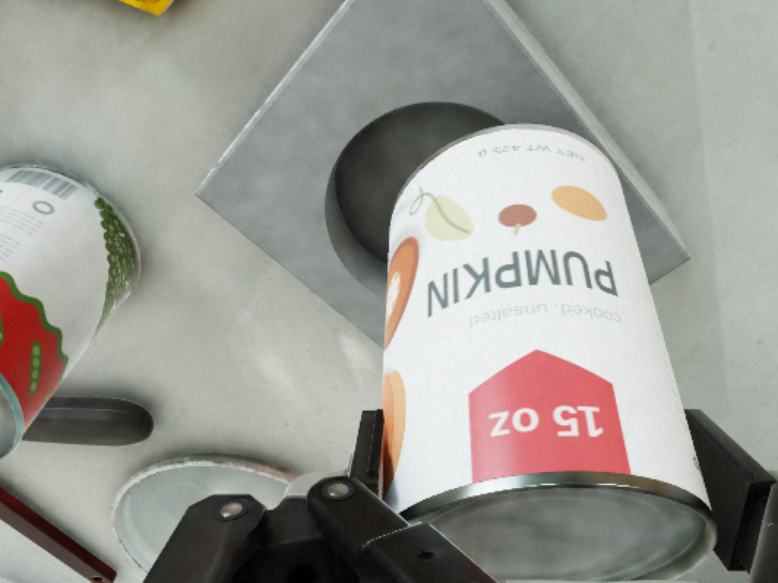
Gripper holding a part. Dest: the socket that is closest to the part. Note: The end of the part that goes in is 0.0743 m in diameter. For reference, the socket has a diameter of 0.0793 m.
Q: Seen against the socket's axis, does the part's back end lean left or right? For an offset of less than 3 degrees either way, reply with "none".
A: none
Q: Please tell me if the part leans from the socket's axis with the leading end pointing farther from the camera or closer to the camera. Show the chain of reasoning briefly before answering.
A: If it were straight, the part would be seen about 27° from end-on
It's seen about 40° from end-on
Its back end leans 40 - 27 = 13° farther from the camera, so its leading end points closer to the camera
So: closer
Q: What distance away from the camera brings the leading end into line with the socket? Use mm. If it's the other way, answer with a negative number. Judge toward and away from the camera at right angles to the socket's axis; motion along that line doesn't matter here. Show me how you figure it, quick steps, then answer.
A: Leading end at (503, 227), socket at (433, 217)
Gap along the axis ≈ 22.1 mm
Pushed straight in, it lands at (500, 198)
Its miss has a component of 16.2 px closer to the camera
Scale that way ≈ 2.67 px/mm
Offset = 16.2 / 2.67 = 6.1 mm
So: 6.1
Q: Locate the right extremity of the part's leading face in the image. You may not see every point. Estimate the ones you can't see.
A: (621, 220)
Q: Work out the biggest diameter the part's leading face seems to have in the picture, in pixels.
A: 236 px
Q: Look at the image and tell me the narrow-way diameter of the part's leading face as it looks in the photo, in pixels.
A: 180 px
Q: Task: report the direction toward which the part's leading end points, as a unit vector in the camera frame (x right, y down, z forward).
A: [0.02, -0.82, 0.57]
